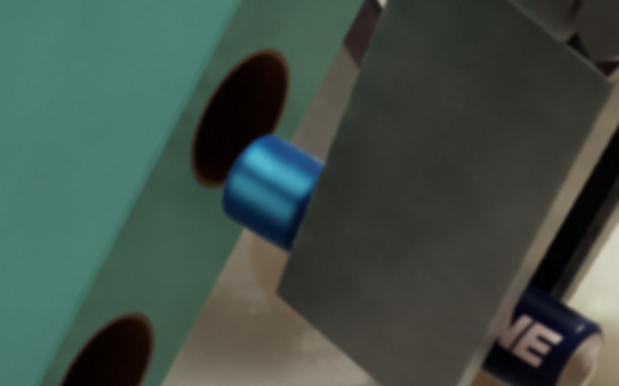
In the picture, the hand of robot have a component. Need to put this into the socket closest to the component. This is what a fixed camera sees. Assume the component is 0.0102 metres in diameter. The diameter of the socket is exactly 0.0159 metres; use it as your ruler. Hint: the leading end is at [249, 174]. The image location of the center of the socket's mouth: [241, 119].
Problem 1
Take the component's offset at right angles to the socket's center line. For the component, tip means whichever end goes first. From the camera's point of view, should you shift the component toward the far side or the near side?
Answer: The far side
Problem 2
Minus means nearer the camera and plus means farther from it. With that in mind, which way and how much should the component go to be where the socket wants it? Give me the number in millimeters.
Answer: +8 mm
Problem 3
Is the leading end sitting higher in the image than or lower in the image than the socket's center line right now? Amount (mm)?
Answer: Lower, 5 mm
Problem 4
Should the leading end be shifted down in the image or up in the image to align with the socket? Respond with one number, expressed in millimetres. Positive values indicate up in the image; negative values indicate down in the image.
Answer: 5
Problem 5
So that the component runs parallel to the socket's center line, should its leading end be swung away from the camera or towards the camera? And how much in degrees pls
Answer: 0°
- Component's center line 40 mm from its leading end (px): [552, 355]
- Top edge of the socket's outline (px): [276, 56]
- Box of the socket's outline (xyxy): [194, 54, 285, 182]
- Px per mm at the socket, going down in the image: 9.0
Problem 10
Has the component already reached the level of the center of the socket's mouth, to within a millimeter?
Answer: No
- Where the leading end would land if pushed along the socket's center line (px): [189, 140]
